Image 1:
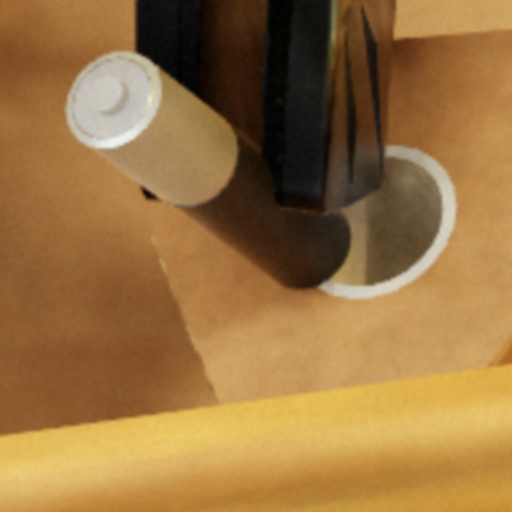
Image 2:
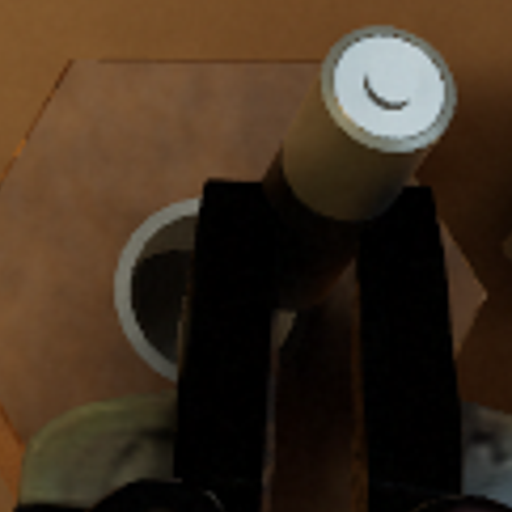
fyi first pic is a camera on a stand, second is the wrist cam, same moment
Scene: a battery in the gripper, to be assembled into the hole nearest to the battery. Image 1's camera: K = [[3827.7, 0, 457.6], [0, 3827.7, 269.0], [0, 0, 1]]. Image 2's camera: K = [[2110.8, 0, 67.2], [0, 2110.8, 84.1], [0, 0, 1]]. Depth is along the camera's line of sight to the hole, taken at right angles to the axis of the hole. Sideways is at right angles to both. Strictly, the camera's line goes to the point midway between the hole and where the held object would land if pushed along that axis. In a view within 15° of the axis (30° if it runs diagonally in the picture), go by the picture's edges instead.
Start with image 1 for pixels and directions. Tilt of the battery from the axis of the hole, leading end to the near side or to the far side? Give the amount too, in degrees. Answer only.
Far side, 5.5°
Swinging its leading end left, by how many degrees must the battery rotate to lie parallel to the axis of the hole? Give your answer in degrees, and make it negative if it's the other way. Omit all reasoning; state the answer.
7.3
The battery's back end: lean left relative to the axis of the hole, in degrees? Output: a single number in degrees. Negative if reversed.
7.3
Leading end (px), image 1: (308, 246)
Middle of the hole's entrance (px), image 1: (373, 221)
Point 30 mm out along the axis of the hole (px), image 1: (256, 73)
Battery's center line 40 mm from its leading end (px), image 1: (124, 106)
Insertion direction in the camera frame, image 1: [0.37, 0.48, 0.80]
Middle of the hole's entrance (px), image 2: (213, 293)
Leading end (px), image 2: (283, 260)
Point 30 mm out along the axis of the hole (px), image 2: (264, 240)
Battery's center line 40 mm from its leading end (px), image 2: (382, 101)
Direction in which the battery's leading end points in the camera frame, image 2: [-0.10, 0.39, 0.92]
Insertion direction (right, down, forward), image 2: [-0.07, 0.24, 0.97]
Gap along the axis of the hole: 0.7 mm
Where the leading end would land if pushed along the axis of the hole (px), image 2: (281, 261)
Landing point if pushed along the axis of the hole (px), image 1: (311, 249)
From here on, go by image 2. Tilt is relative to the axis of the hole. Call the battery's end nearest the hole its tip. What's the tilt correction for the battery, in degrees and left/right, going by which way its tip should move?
1.6° right
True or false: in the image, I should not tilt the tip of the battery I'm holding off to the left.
True
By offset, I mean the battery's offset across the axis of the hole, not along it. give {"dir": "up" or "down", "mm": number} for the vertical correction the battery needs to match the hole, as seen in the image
{"dir": "down", "mm": 3.1}
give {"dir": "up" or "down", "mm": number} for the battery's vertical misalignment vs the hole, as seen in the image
{"dir": "up", "mm": 3.1}
